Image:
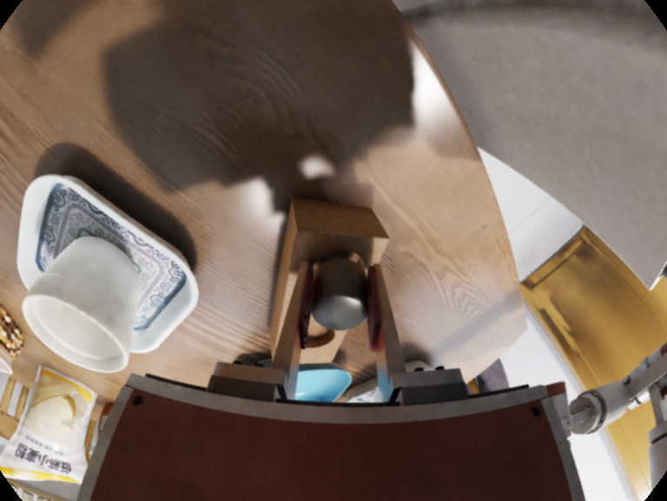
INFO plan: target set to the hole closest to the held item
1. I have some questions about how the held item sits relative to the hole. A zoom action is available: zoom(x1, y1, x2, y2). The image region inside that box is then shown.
zoom(280, 220, 400, 340)
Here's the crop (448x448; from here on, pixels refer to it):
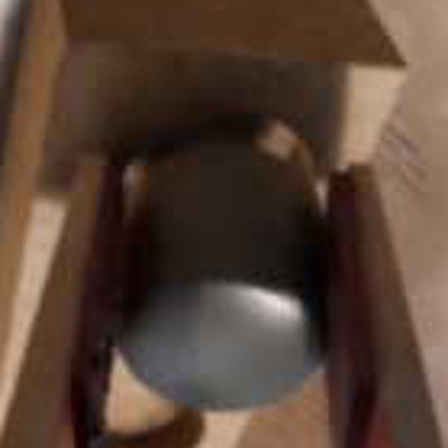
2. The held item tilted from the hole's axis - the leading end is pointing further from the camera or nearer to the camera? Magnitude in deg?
Further, 5°
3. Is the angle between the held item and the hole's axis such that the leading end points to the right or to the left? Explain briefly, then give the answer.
Leading end at (225, 221)
20 mm back along its center line: (223, 316)
If it were straight, that would be at (254, 318)
The difference has a component of 29.7 px to the left
At about 6.96 px/mm, that's 29.7 / 6.96 = 4.3 mm
Its tail end leans asin(4.3 / 20) = 12° that way, so its leading end points to the right
Answer: Right
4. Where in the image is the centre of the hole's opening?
(216, 191)
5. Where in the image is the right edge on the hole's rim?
(310, 161)
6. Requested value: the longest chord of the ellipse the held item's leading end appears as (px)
197 px
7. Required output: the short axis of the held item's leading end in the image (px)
145 px
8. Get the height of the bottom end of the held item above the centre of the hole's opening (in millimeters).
7.2 mm
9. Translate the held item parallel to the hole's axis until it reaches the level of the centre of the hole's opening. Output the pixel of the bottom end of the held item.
(215, 190)
